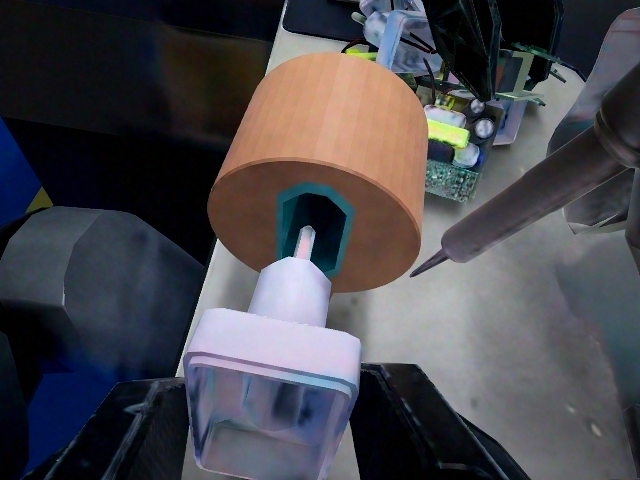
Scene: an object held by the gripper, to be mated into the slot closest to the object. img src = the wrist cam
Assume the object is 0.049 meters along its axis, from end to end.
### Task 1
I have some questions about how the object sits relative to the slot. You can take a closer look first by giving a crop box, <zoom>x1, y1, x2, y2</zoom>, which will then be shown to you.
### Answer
<zoom>140, 120, 500, 480</zoom>
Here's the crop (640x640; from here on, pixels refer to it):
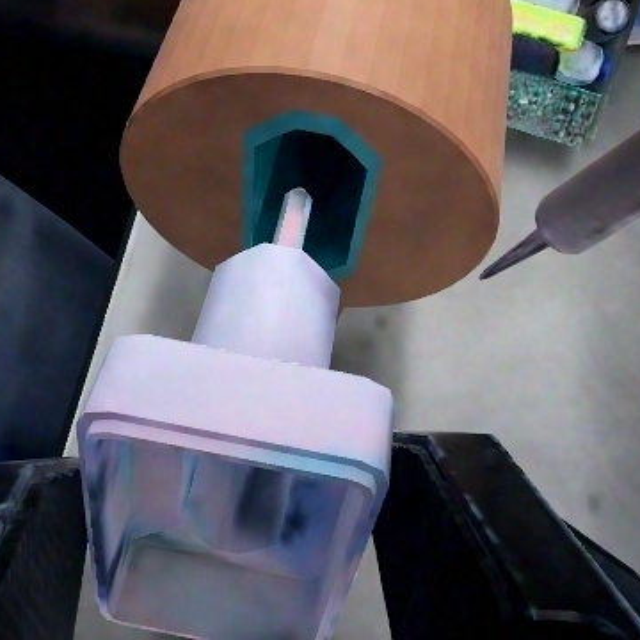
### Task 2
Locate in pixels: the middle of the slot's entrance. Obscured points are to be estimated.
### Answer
(304, 210)
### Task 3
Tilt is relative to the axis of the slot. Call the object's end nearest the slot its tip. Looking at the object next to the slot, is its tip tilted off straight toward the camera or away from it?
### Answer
Its tip is tilted off away from the camera.
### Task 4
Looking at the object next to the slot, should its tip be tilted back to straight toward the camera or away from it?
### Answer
Its tip should be tilted back toward the camera.
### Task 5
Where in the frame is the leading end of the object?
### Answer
(291, 241)
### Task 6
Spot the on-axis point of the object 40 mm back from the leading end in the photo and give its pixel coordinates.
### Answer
(234, 488)
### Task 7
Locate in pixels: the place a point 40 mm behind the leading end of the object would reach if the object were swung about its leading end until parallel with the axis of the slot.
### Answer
(222, 517)
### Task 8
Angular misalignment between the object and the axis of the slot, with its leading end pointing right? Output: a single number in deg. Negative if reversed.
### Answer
-0.8
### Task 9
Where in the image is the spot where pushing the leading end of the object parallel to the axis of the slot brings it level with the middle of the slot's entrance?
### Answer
(299, 211)
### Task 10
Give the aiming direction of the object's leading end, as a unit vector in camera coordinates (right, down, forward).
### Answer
[0.13, -0.65, 0.75]
